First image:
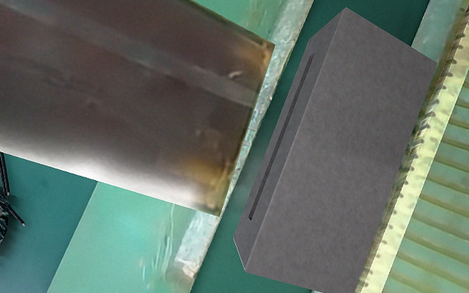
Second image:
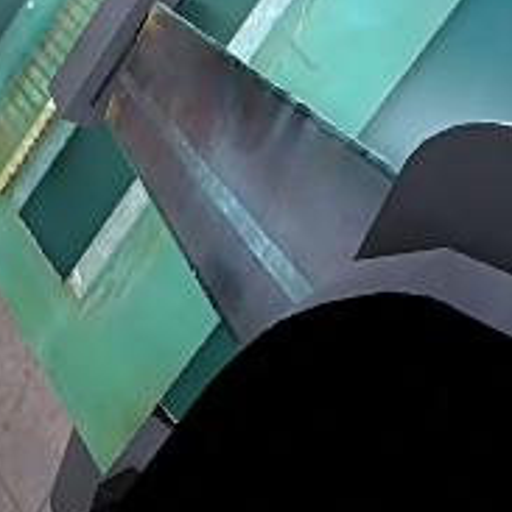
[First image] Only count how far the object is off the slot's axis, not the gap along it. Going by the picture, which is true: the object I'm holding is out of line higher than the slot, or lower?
lower
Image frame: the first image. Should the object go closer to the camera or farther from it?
Farther
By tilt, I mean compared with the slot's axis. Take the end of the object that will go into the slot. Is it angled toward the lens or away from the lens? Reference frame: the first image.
Away from the lens
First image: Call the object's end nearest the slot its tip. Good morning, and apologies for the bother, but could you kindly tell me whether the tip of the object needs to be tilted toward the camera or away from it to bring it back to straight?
Toward
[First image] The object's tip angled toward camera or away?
away
